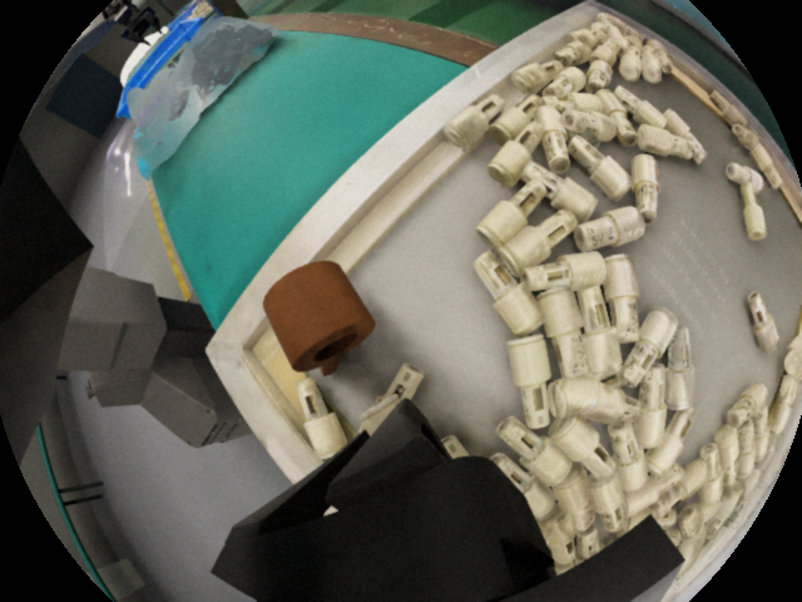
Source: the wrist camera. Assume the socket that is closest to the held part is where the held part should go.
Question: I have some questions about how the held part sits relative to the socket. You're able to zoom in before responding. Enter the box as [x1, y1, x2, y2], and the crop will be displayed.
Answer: [250, 290, 410, 450]
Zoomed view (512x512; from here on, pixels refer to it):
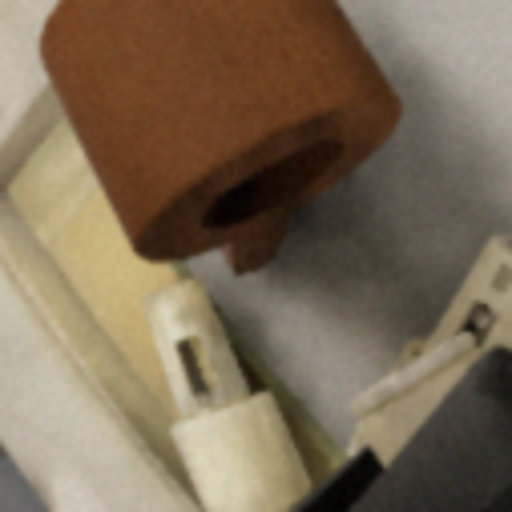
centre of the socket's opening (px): (273, 186)
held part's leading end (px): (406, 365)
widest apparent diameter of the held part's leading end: 143 px
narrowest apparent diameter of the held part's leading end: 2 px
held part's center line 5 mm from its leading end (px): (427, 397)
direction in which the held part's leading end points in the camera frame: [-0.55, -0.79, 0.26]
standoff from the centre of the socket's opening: 0.0292 m
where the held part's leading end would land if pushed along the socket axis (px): (291, 182)
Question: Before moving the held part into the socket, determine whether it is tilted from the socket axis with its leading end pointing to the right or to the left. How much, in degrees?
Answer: 0°
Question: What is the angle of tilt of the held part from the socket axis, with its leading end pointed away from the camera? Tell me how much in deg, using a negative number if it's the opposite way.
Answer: 0
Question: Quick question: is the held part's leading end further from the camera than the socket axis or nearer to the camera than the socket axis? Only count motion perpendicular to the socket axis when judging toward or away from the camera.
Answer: further
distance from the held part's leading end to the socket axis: 0.0042 m
